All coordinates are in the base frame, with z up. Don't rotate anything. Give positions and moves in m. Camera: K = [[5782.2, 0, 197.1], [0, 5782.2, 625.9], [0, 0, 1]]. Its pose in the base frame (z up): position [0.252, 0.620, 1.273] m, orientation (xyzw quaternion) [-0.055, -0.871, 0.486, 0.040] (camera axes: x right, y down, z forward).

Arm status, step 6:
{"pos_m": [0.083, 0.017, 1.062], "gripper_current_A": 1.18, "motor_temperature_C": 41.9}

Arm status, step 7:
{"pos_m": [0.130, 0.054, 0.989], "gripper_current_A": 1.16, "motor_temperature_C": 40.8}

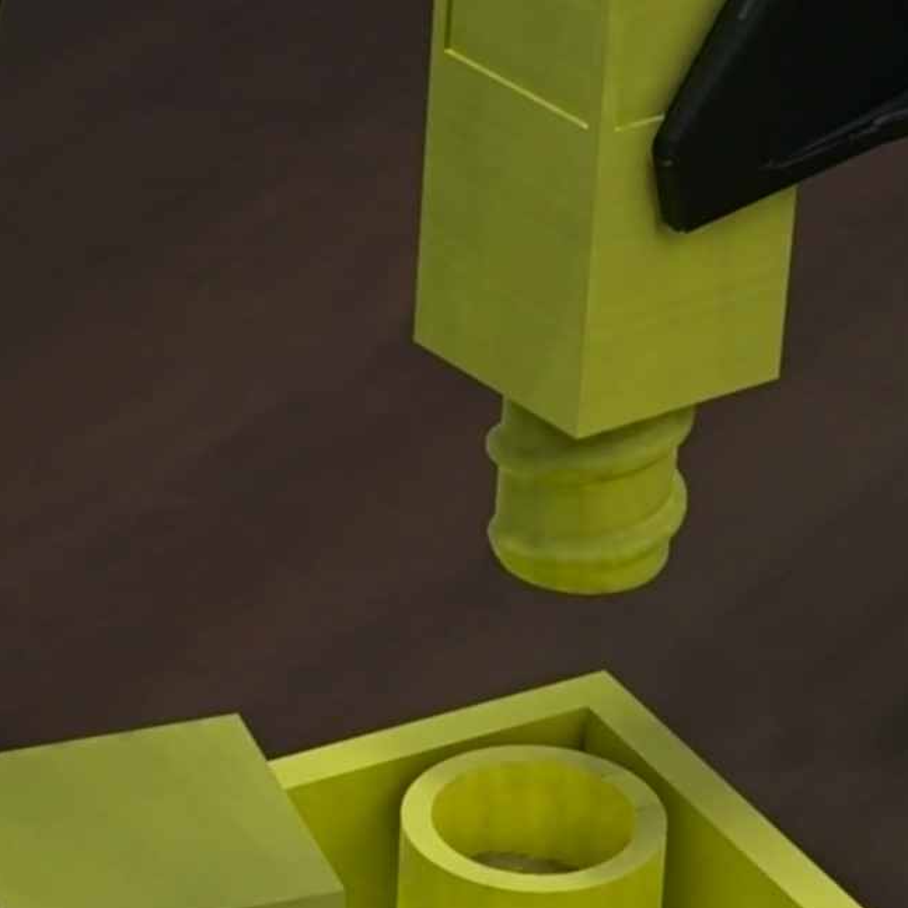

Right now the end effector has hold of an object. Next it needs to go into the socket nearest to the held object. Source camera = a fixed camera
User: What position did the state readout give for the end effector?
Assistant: [0.130, 0.054, 0.989]
